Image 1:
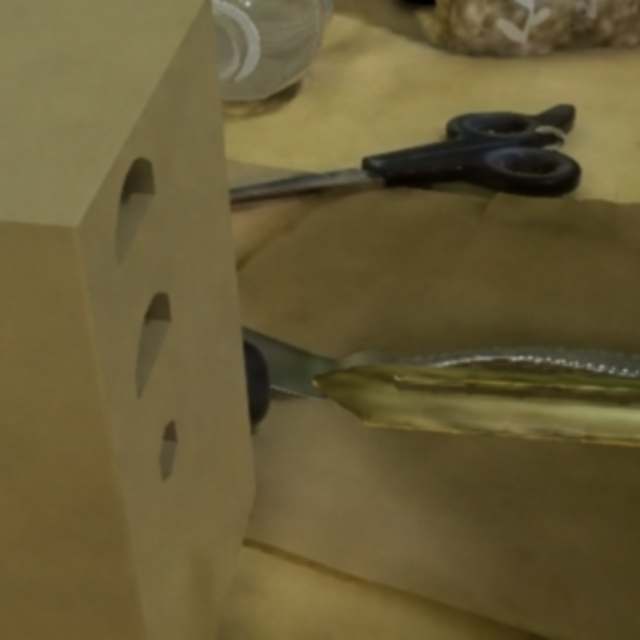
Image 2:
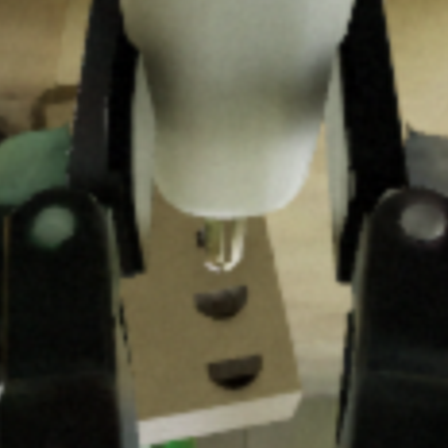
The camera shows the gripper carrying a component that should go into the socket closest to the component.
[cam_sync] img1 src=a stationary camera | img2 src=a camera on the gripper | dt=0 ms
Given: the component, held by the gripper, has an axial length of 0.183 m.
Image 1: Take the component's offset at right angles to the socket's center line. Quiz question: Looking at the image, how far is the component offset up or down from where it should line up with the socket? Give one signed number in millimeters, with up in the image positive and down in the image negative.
-3.2 mm
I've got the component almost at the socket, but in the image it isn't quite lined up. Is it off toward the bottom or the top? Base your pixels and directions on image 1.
bottom
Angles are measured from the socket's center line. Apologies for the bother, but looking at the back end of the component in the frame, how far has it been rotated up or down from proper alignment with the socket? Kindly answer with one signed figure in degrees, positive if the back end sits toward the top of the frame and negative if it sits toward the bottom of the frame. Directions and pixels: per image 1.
+2°
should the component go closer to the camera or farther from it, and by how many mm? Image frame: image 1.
closer to the camera, 1.5 mm
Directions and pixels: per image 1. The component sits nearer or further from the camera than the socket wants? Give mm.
Further, 1.5 mm.
